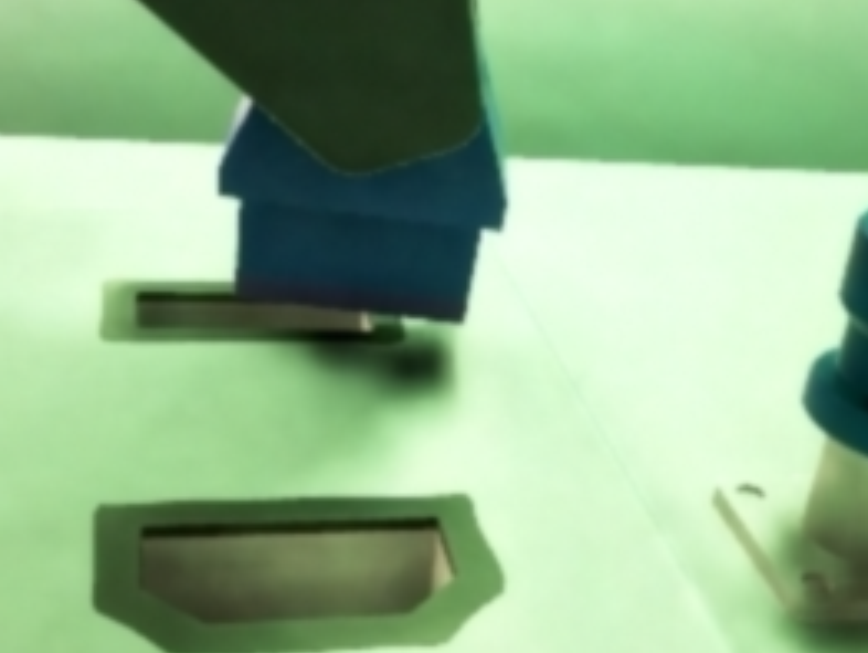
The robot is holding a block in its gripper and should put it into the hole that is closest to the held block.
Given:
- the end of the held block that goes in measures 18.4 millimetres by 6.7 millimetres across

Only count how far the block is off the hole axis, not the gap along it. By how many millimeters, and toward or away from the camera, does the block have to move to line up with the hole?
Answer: 3 mm away from the camera.

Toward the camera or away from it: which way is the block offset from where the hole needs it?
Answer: Toward

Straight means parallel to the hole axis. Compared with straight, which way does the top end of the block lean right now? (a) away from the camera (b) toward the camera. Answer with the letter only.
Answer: b

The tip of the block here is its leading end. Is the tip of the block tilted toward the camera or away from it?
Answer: away

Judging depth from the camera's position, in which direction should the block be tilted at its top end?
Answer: Away from the camera's position

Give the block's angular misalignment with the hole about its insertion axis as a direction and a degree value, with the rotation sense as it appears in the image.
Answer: clockwise 10 deg

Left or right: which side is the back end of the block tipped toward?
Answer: Right

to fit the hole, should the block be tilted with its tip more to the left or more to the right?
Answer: right

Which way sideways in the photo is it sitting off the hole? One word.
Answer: right

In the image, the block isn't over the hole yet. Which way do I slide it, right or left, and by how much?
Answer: Left, 8 mm

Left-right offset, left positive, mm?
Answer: -8 mm
